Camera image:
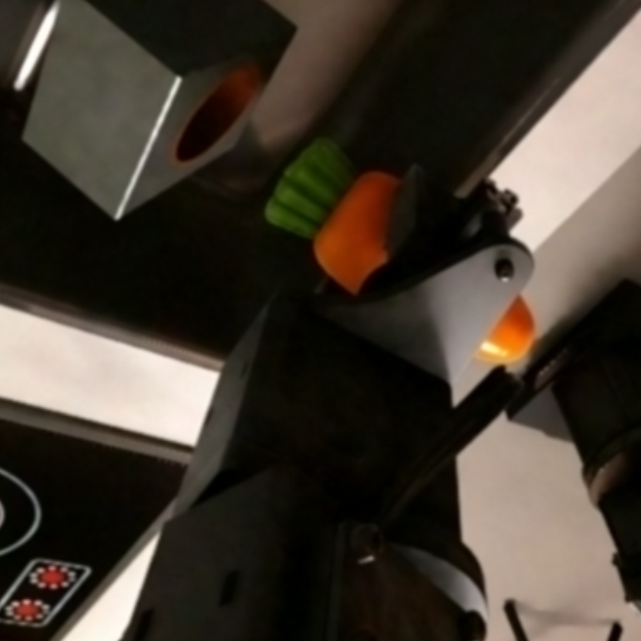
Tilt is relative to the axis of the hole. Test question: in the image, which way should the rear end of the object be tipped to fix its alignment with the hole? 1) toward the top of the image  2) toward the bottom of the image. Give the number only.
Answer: 2
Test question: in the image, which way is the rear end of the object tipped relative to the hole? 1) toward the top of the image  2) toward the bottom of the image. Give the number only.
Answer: 1
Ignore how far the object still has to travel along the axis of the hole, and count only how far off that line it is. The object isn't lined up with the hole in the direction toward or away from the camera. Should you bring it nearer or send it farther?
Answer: Nearer
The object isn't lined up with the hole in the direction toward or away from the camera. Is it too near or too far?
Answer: Too far
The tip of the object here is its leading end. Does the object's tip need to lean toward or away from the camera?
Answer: It needs to lean away from the camera.
